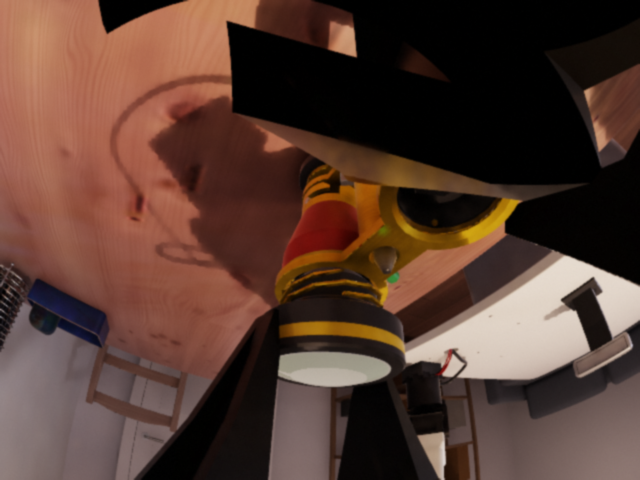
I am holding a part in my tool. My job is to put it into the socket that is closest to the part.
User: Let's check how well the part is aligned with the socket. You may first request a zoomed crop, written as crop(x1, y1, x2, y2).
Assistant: crop(210, 140, 550, 480)
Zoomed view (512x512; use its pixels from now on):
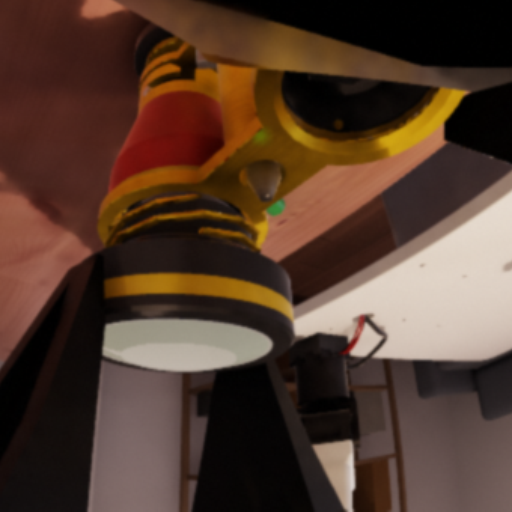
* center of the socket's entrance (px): (182, 235)
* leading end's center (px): (183, 220)
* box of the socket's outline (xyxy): [113, 195, 252, 266]
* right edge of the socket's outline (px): (252, 235)
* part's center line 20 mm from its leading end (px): (181, 290)
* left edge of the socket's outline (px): (113, 234)
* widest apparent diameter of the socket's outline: 139 px
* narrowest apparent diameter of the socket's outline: 71 px
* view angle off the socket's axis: 59°
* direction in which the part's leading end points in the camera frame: [0.05, -0.74, 0.67]
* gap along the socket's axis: 8.1 mm
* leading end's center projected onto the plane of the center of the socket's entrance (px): (183, 196)
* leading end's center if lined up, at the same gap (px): (182, 258)
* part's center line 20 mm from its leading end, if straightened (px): (182, 289)
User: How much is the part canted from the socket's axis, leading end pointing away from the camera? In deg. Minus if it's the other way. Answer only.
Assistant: 0
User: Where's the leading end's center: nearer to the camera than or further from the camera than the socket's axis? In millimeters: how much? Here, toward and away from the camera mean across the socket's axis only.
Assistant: nearer, 21.1 mm
